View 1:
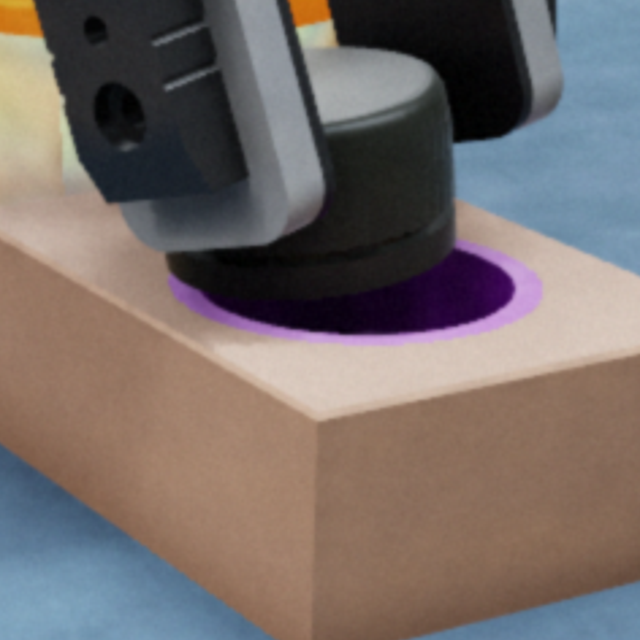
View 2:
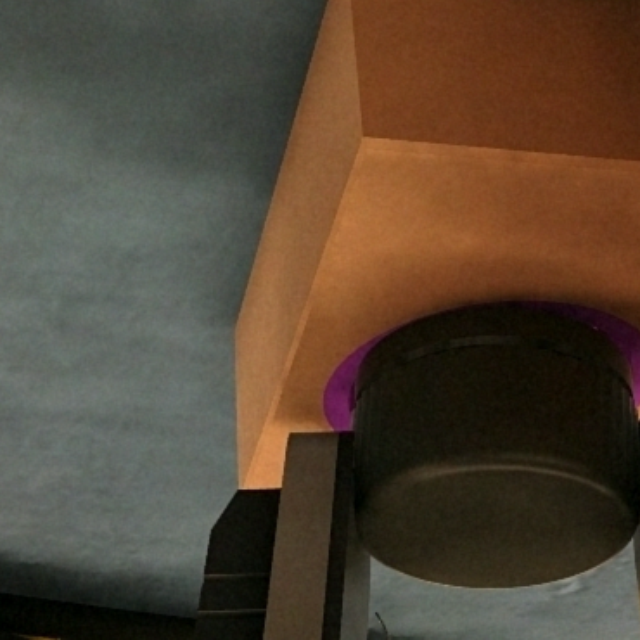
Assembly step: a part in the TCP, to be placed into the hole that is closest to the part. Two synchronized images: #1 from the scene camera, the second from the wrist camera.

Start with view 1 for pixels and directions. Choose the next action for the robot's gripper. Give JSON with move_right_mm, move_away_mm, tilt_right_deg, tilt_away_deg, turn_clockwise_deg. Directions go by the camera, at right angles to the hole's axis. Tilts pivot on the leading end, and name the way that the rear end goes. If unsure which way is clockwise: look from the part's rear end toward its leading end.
{"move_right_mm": 4.4, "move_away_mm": -3.6, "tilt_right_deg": 6, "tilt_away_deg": 3, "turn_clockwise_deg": 0}

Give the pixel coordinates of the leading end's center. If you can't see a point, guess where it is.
[310, 249]

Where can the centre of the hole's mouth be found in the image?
[354, 282]

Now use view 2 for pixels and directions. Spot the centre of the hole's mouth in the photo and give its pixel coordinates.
[492, 391]

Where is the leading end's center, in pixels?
[494, 383]

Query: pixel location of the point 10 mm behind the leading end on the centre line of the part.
[495, 467]

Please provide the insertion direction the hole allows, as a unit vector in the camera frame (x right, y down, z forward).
[-0.13, -0.81, 0.57]

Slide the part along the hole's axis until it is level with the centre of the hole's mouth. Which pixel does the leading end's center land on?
[491, 365]

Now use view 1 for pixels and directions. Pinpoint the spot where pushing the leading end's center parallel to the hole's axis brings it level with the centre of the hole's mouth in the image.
[310, 269]
